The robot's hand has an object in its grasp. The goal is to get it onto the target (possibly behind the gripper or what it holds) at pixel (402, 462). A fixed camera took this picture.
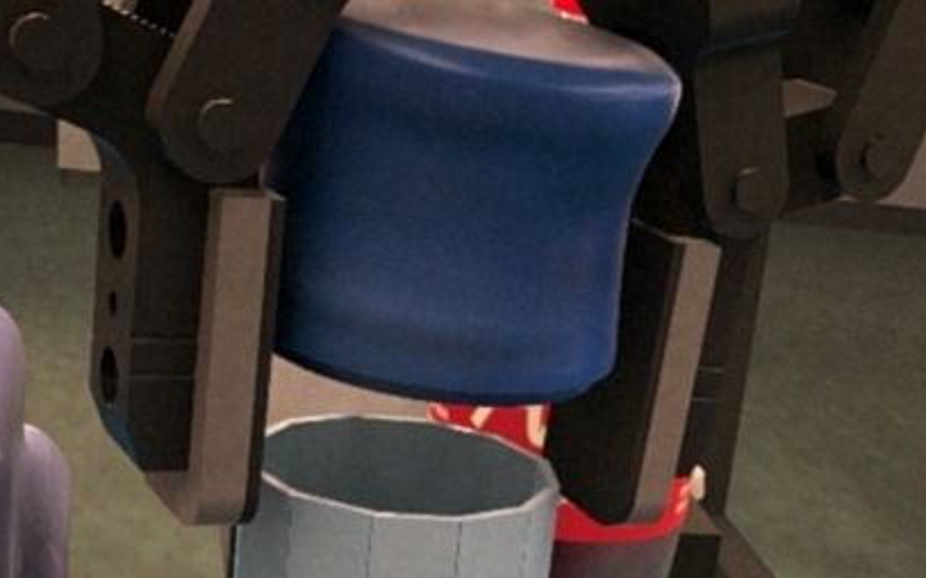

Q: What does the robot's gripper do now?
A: Tilt the object's top 3.0° to the left, pivoting on its bottom. Shift the object 1.0 mm to the left and 2.5 mm away from the viewer. Then slide it straight on.
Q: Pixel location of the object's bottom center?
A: (423, 344)
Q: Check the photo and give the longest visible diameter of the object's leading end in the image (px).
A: 351
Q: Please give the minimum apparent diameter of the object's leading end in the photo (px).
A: 103
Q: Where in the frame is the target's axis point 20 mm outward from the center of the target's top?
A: (418, 306)
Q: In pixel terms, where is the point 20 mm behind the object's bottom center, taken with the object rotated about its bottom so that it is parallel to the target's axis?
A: (440, 178)
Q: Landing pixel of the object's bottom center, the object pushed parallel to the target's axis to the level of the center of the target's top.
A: (410, 470)
